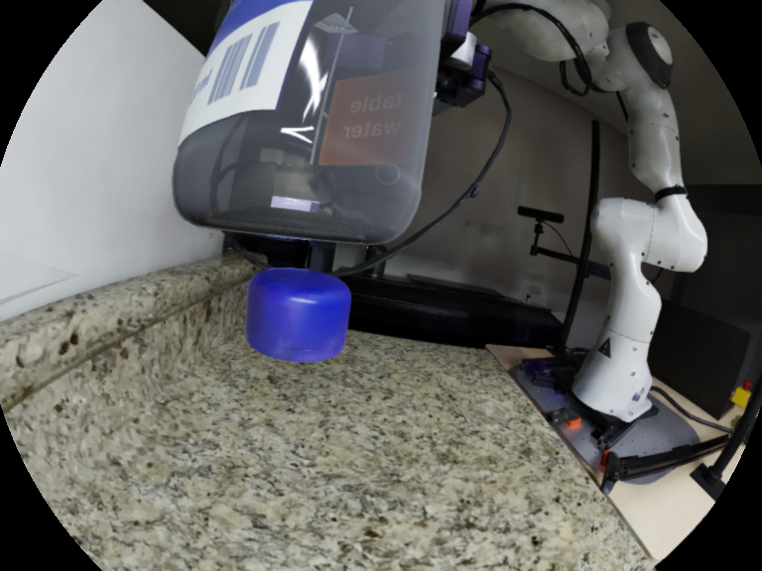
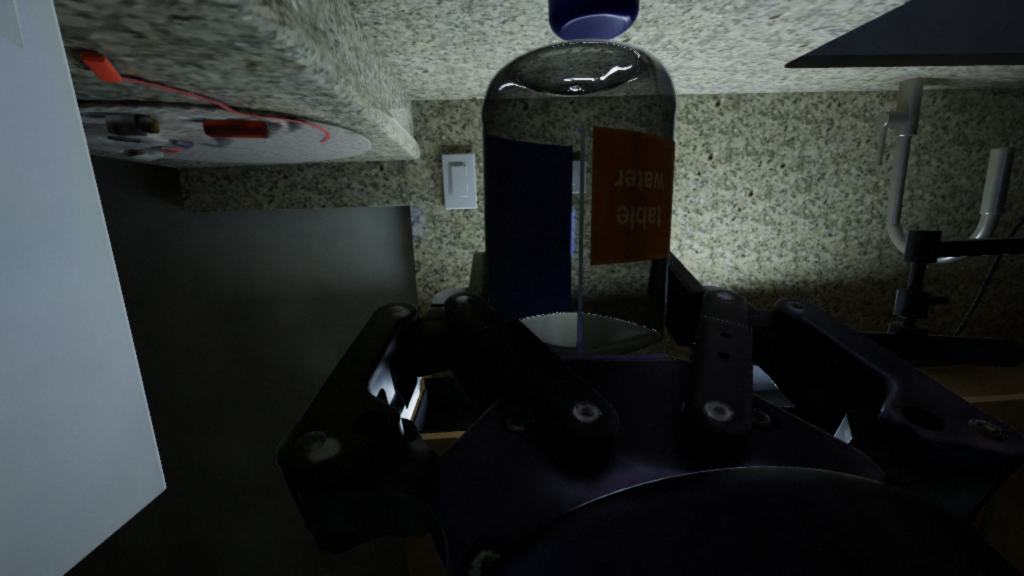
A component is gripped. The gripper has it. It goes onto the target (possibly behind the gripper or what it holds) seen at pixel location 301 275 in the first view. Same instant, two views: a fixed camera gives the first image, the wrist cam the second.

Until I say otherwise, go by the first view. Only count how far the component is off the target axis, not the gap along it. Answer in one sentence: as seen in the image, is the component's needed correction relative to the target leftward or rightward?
Its needed correction is rightward.
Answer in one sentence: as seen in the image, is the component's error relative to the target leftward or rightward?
Its error is leftward.
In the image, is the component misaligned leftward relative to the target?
Yes
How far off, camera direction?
2 mm too close to the camera.
